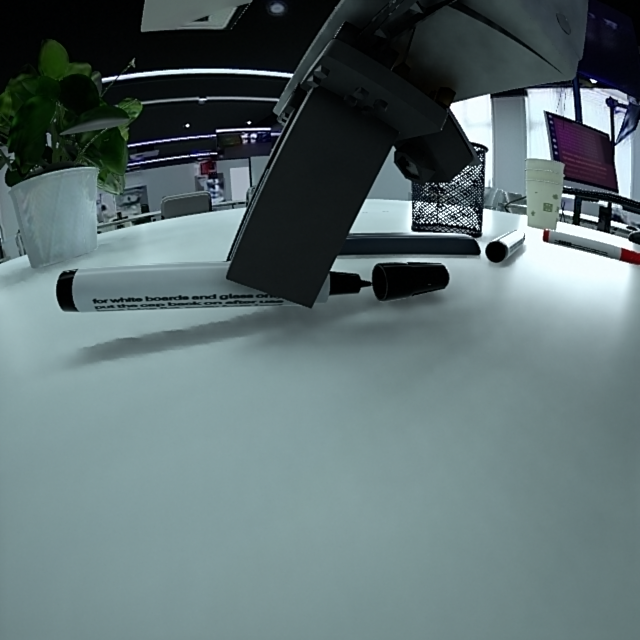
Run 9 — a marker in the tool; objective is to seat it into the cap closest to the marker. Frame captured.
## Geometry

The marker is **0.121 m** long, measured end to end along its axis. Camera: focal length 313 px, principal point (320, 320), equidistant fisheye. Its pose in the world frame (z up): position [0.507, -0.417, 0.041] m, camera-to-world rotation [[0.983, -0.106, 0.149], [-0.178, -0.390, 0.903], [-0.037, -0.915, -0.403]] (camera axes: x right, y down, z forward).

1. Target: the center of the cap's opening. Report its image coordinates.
(379, 282)
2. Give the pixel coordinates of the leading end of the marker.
(370, 283)
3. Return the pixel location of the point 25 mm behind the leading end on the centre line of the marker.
(310, 283)
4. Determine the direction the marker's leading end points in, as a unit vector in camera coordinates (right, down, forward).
[0.96, -0.03, 0.29]
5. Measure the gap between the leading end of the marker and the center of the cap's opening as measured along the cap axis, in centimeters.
0.39
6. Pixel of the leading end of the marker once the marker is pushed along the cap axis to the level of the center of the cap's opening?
(379, 282)
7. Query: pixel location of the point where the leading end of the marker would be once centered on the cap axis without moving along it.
(370, 283)
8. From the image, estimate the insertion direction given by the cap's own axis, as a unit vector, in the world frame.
[1.00, 0.08, 0.00]
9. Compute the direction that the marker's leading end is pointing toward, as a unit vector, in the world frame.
[0.99, 0.10, -0.12]
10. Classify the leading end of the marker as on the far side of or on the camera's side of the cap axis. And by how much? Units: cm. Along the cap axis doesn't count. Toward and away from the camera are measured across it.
0.03 cm to the camera's side
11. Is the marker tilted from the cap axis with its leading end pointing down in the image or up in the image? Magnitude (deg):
6° down
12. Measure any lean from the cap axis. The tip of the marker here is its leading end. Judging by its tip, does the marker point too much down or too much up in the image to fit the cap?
down
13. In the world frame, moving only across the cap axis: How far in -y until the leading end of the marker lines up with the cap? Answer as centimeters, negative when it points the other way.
-0.03
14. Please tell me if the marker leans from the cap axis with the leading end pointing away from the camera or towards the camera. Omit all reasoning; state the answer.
Away
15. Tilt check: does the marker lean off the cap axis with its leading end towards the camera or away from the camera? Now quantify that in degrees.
3° away
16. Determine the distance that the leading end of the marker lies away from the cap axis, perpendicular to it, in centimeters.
0.03
